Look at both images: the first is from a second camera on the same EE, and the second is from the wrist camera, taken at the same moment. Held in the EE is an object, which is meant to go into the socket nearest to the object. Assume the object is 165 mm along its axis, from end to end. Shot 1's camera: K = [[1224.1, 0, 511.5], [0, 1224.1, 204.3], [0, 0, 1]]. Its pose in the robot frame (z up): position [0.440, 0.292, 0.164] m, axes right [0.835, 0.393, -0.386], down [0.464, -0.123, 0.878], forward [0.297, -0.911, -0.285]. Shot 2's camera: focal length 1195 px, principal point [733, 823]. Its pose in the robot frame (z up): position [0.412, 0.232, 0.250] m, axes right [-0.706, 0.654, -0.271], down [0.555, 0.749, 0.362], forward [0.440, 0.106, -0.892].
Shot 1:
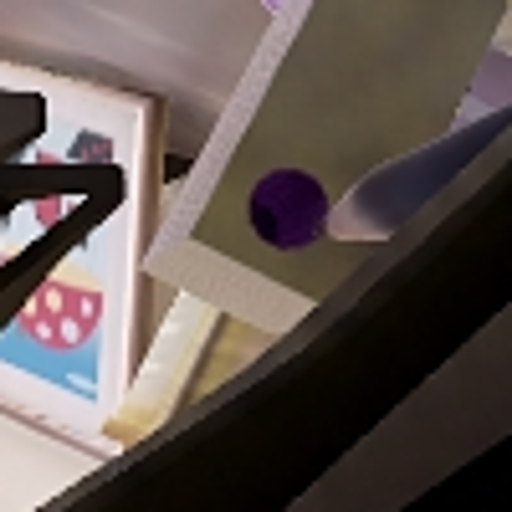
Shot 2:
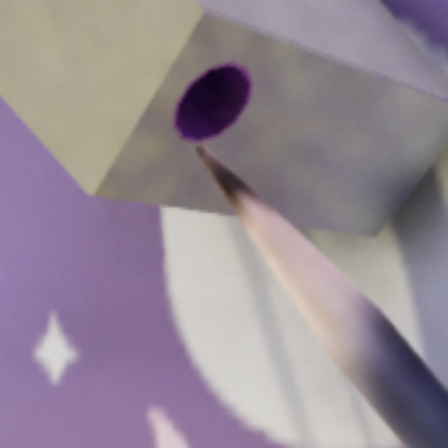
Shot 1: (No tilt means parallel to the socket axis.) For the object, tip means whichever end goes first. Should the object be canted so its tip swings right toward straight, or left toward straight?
Right

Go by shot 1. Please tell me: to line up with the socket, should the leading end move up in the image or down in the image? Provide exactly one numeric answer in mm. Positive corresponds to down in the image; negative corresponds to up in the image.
-2.7

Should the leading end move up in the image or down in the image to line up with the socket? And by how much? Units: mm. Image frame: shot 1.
Up, 2.7 mm

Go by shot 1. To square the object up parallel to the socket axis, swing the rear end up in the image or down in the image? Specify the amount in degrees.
Down, 1°
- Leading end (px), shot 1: [318, 232]
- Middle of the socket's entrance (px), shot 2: [213, 103]
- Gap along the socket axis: 1.9 mm
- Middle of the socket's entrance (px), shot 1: [289, 208]
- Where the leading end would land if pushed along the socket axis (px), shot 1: [313, 234]
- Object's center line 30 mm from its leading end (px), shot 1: [422, 189]
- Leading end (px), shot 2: [199, 148]
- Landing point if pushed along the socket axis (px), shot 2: [185, 132]
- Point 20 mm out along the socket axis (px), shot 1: [337, 183]
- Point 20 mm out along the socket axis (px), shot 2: [355, 268]
